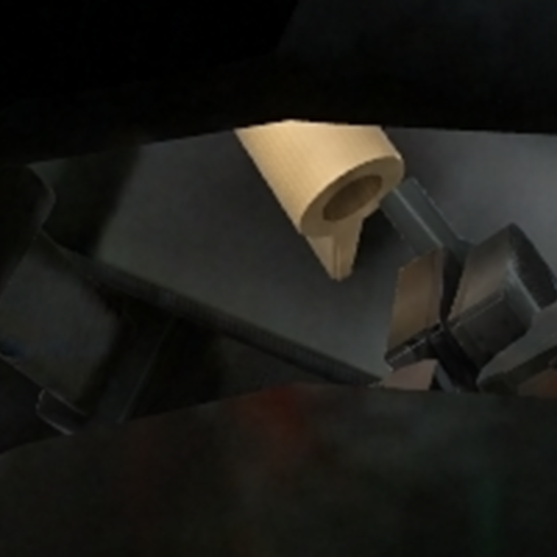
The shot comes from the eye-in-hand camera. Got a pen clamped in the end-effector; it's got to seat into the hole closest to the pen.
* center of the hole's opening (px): [352, 198]
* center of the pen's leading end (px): [395, 190]
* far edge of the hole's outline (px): [360, 209]
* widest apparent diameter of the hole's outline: 72 px
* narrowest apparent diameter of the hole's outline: 28 px
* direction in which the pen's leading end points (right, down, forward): [-0.59, -0.74, 0.33]
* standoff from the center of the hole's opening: 6 mm
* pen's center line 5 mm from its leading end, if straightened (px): [416, 219]
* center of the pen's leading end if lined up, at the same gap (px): [374, 230]
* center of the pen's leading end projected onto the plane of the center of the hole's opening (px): [372, 157]

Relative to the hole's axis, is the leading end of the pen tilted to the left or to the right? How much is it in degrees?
2° left

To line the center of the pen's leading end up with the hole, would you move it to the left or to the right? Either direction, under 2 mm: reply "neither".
left

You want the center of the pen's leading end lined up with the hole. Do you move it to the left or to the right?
left

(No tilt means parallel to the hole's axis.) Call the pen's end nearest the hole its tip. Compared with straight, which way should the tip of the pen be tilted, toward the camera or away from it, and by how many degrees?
Away from the camera, 13°

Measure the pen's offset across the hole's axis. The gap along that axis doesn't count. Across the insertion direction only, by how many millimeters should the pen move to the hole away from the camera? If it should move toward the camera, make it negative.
+7 mm

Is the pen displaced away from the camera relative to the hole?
No
